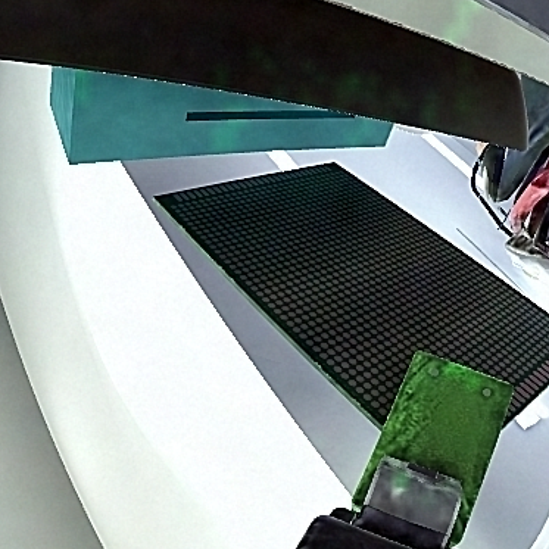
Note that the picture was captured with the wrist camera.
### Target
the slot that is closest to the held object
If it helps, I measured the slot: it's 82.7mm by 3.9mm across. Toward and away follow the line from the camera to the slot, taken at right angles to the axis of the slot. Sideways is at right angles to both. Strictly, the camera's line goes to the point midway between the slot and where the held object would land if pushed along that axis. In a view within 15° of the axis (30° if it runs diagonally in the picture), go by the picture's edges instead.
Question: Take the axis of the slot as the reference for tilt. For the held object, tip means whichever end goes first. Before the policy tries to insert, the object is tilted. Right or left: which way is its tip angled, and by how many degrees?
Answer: Left, 10 degrees
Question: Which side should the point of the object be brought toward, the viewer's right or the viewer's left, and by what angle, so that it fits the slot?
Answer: The viewer's right, 10°
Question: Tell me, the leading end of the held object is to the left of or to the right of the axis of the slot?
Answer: left
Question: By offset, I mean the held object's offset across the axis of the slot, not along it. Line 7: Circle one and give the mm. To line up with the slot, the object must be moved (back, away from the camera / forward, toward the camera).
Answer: Back, away from the camera, 16.5 mm
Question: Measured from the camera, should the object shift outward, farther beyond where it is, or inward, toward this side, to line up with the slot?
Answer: Outward
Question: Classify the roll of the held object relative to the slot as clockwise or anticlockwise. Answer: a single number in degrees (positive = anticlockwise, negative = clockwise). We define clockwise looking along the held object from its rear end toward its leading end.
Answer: 0
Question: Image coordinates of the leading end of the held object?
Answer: (253, 178)
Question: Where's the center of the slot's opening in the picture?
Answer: (278, 114)
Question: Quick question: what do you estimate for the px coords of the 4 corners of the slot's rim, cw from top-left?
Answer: (187, 112), (356, 111), (354, 118), (185, 121)
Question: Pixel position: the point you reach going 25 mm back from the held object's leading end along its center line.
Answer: (297, 213)
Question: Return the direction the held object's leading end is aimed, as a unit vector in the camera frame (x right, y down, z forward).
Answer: [-0.66, -0.52, 0.54]
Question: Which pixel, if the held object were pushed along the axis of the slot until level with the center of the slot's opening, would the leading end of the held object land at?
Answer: (215, 128)
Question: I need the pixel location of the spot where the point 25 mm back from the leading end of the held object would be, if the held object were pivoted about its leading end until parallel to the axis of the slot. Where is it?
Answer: (285, 221)
